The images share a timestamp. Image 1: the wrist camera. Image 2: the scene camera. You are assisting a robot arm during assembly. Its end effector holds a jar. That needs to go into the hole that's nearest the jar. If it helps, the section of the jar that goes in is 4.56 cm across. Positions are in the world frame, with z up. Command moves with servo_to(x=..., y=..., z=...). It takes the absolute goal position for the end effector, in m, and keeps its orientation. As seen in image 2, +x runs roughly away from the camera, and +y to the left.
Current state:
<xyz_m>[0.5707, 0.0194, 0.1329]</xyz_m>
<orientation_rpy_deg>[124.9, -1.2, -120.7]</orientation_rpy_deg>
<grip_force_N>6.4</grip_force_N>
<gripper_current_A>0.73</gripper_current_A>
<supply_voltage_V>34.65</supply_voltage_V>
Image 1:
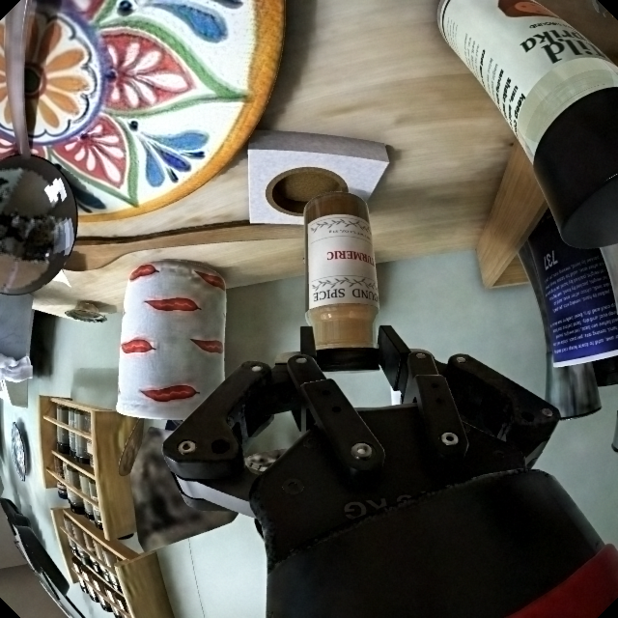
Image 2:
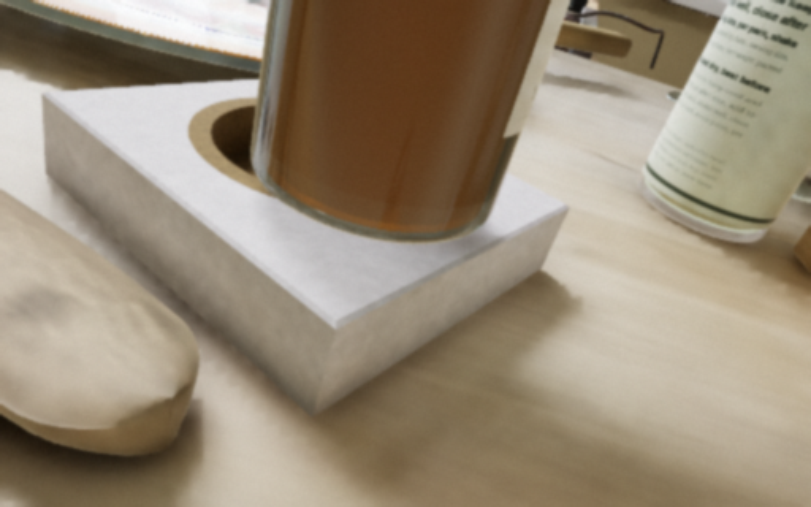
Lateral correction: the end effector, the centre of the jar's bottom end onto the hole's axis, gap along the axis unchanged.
servo_to(x=0.5913, y=0.0314, z=0.1329)

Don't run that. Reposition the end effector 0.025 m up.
servo_to(x=0.5707, y=0.0194, z=0.1579)
